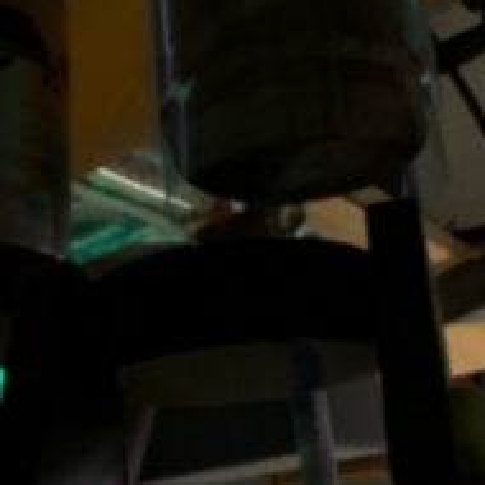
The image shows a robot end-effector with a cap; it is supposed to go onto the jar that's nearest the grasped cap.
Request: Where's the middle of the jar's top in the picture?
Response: (301, 151)

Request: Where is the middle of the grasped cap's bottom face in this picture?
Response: (238, 290)

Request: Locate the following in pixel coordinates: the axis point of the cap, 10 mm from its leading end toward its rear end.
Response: (244, 357)

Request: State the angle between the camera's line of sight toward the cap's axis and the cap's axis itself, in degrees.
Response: 73

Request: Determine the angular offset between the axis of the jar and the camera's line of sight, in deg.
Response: 63

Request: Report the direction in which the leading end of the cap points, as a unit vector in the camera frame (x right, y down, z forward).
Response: [-0.11, -0.93, 0.35]

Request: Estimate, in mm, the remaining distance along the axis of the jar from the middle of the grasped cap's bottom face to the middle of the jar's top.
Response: 16.1 mm

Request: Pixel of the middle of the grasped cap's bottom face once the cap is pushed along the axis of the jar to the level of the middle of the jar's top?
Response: (229, 192)

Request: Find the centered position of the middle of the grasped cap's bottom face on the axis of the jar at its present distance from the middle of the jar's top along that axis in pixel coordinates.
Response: (315, 257)

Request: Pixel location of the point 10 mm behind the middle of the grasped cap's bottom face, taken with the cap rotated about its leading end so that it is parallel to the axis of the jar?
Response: (244, 357)

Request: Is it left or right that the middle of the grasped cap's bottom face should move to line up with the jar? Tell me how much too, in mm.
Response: 11.3 mm right

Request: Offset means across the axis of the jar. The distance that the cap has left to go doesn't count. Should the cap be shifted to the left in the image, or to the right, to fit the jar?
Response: It should be shifted to the right.

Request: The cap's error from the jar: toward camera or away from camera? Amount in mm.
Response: Away from camera, 10.9 mm.

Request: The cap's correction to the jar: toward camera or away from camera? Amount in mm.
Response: Toward camera, 10.9 mm.

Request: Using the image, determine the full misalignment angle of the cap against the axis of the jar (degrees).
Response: 1
